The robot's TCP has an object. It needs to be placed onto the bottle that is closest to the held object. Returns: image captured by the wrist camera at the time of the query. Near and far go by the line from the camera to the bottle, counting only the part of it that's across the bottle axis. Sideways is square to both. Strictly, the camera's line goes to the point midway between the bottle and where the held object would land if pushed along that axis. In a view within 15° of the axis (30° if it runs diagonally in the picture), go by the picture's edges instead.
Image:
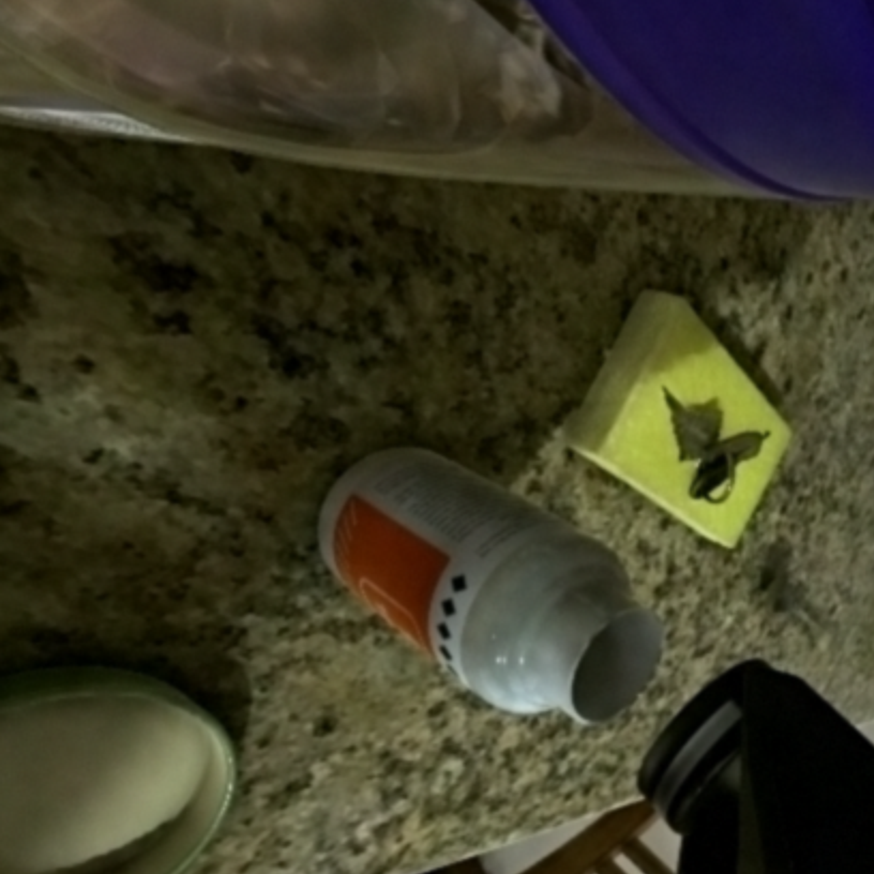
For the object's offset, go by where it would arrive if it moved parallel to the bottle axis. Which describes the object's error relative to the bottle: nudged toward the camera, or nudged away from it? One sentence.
It's nudged away from the camera.
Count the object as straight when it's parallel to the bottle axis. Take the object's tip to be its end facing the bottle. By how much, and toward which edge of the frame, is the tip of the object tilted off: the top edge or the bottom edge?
11° toward the top edge
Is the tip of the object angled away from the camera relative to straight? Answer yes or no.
no
